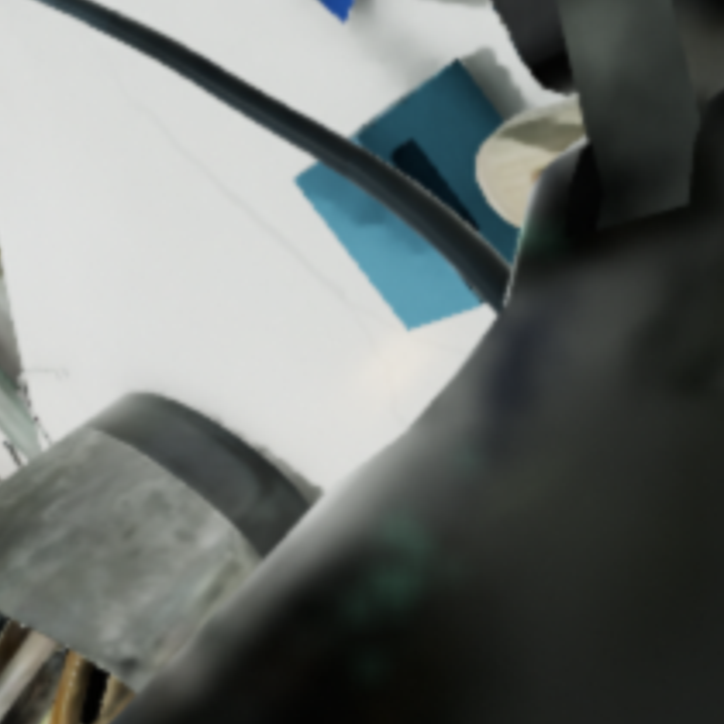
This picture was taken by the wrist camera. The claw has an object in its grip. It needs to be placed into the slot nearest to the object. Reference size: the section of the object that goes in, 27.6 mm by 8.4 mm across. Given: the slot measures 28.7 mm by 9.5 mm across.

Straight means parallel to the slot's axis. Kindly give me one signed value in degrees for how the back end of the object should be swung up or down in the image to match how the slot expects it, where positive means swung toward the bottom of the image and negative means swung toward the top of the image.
-10°
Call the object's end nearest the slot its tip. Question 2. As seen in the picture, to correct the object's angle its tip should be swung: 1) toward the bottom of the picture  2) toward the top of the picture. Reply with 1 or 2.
1
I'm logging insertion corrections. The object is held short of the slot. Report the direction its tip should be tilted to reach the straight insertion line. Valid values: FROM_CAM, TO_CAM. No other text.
FROM_CAM
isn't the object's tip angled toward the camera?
yes
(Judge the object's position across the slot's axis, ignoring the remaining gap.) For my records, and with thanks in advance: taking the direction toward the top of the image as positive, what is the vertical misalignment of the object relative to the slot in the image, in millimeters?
-4.3 mm
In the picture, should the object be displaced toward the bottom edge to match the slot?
No
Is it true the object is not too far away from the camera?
Yes
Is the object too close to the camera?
Yes.
